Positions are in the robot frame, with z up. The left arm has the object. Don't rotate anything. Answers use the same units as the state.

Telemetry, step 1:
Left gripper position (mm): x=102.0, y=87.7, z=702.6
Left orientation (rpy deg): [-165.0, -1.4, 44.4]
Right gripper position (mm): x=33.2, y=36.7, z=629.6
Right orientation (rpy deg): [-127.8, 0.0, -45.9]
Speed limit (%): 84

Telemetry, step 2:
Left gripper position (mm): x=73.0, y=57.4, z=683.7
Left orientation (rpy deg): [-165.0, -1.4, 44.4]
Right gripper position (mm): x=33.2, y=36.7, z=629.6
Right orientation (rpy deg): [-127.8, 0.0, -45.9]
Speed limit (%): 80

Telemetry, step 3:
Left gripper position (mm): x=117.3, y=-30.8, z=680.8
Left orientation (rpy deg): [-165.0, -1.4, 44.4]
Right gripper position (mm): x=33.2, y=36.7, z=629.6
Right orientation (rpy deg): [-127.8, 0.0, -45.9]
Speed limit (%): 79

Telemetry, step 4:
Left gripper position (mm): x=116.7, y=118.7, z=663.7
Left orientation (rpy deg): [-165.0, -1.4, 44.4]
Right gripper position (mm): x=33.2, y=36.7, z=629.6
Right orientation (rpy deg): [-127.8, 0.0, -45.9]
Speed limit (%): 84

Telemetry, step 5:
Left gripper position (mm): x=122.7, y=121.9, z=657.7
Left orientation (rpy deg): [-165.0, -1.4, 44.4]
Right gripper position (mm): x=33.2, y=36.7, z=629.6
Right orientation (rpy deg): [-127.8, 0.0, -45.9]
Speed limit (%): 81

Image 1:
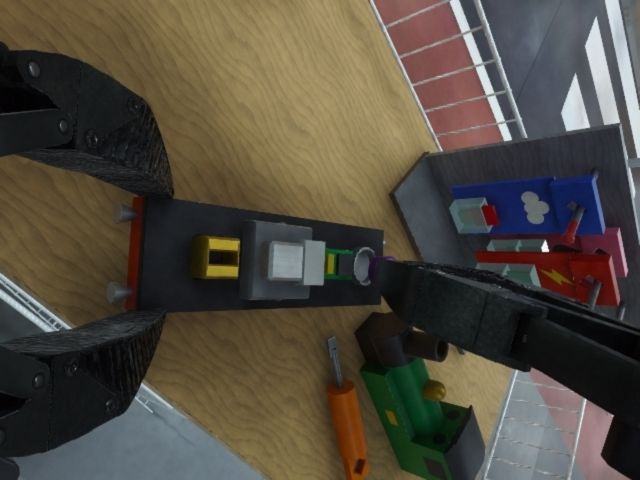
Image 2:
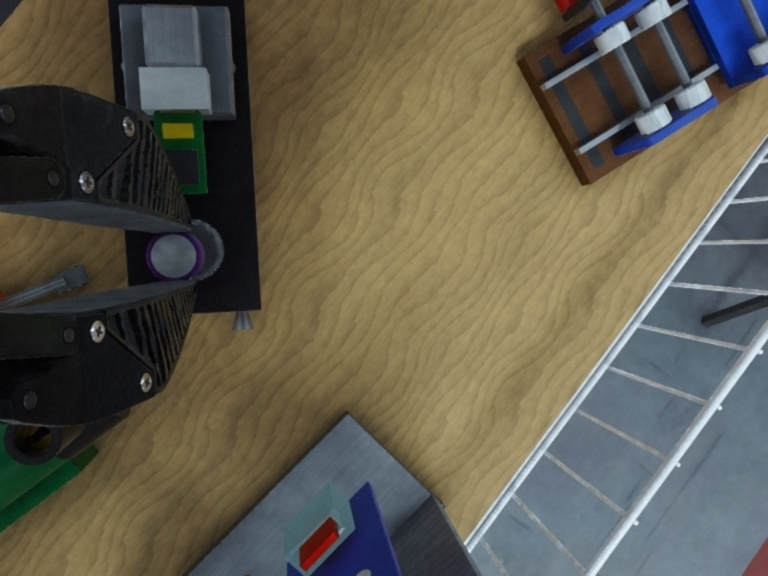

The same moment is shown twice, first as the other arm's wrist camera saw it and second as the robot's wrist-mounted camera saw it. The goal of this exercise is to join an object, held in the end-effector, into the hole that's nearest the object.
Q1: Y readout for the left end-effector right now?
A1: 121.9 mm
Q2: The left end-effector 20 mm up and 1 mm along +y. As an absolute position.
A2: x=122.7, y=122.9, z=677.7
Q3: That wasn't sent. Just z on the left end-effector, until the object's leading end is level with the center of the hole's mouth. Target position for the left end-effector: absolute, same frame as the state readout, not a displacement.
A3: x=122.7, y=121.9, z=650.9
